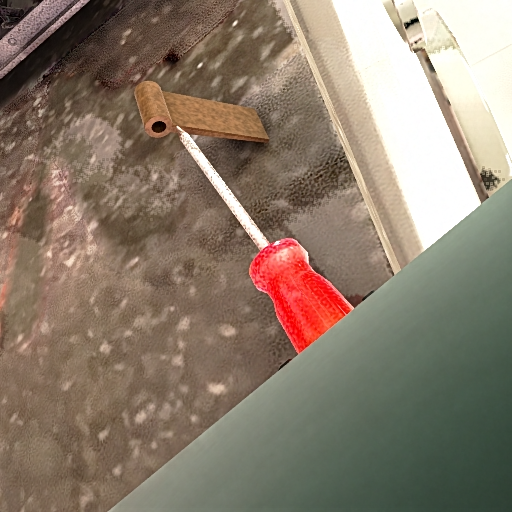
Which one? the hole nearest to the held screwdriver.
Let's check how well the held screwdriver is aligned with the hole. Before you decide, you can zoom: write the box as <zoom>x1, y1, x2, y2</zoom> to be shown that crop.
<zoom>130, 110, 230, 210</zoom>
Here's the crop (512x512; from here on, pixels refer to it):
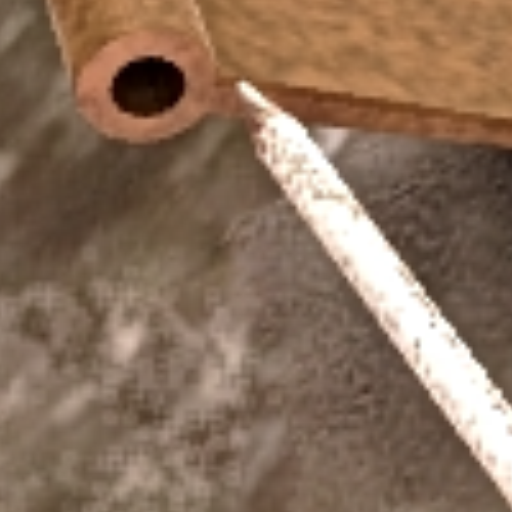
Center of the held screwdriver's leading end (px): [240, 87]
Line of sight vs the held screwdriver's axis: 42°
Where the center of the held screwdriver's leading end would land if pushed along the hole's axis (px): [237, 78]
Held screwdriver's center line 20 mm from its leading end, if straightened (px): [291, 235]
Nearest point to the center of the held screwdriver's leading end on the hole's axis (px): [151, 97]
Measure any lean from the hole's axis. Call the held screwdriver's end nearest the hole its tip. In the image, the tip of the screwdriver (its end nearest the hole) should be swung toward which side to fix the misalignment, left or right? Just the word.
right
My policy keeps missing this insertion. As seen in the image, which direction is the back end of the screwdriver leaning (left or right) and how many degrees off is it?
Right, 12 degrees
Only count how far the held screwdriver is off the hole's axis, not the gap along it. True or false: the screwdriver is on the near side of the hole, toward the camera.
False
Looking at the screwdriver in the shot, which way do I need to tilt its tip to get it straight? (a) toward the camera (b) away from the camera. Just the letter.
a
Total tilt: 12°
